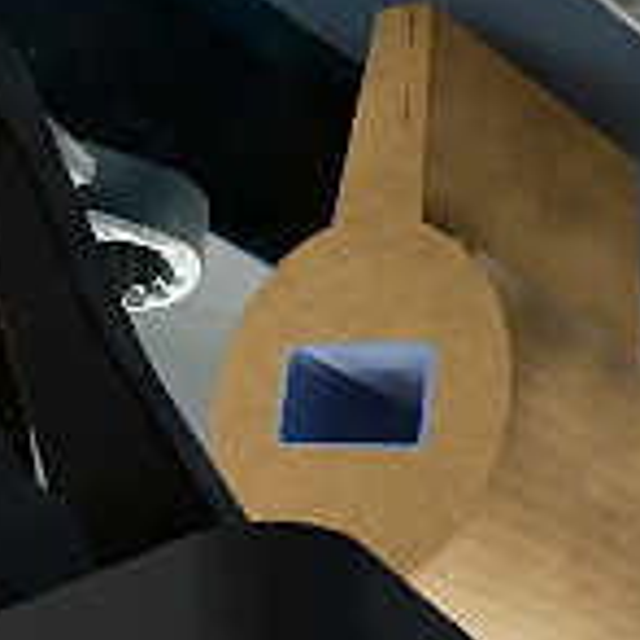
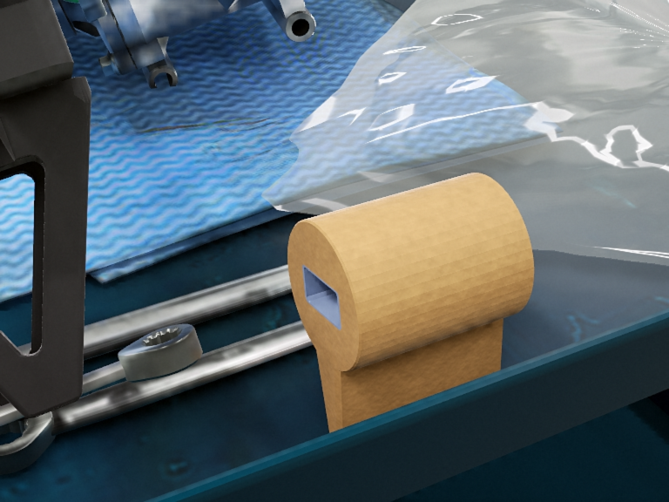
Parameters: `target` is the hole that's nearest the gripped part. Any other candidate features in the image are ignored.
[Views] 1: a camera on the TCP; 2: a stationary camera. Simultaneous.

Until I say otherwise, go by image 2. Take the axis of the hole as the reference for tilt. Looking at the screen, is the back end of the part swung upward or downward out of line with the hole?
downward
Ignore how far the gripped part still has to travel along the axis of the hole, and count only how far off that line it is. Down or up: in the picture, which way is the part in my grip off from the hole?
down
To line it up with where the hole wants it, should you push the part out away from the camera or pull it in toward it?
Pull in
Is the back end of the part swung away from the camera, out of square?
Yes
